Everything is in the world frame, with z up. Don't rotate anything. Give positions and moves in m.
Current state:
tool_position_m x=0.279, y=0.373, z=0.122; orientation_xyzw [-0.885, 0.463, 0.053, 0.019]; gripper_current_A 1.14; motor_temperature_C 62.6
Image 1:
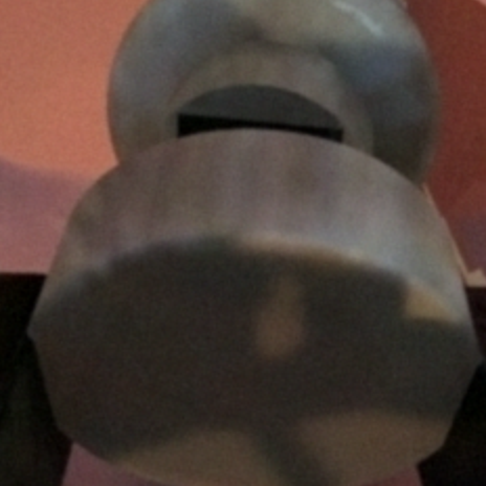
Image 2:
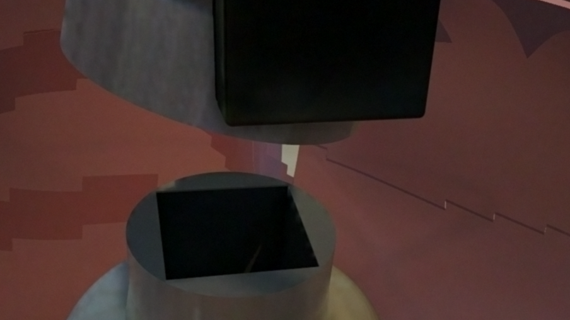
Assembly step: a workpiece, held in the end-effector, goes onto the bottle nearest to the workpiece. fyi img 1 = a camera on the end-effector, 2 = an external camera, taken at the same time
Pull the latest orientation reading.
[-0.885, 0.463, 0.053, 0.019]

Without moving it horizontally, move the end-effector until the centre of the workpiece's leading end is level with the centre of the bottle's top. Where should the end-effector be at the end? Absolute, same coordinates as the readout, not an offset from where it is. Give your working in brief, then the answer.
Now at x=0.279, y=0.373, z=0.122
Move by x=0.000, y=0.000, z=-0.023
x: 0.279 + 0.000 = 0.279
y: 0.373 + 0.000 = 0.373
z: 0.122 - 0.023 = 0.099
Answer: x=0.279, y=0.373, z=0.099
